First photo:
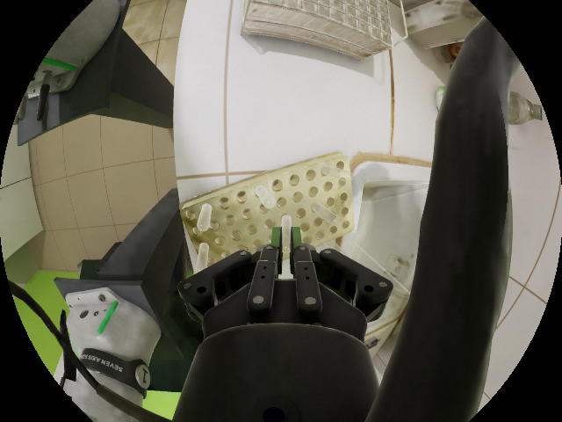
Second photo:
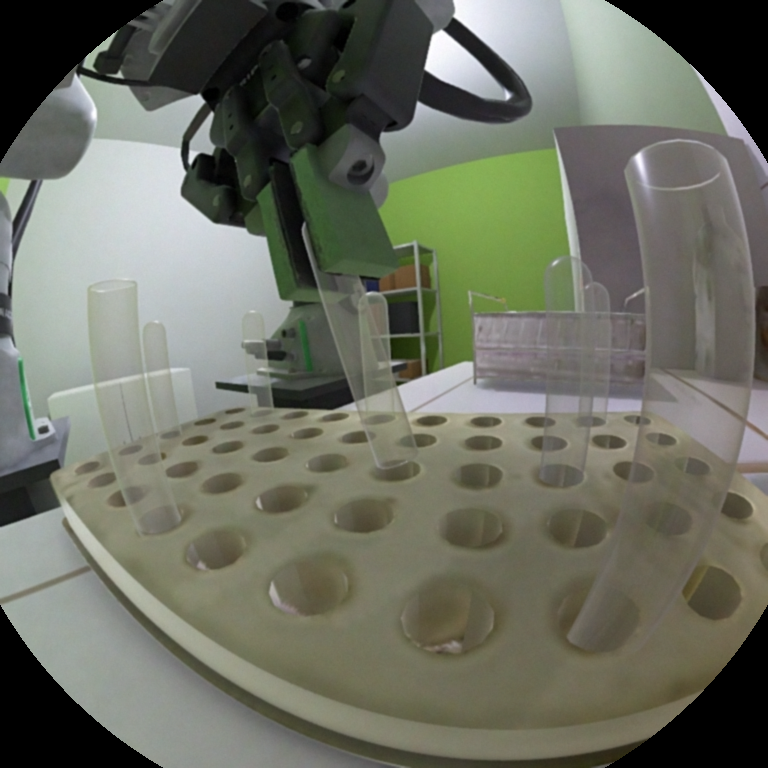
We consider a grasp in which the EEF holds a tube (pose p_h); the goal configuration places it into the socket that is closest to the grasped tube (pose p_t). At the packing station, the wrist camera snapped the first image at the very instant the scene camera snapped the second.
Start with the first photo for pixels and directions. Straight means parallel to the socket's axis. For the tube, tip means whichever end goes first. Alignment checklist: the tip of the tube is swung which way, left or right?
right
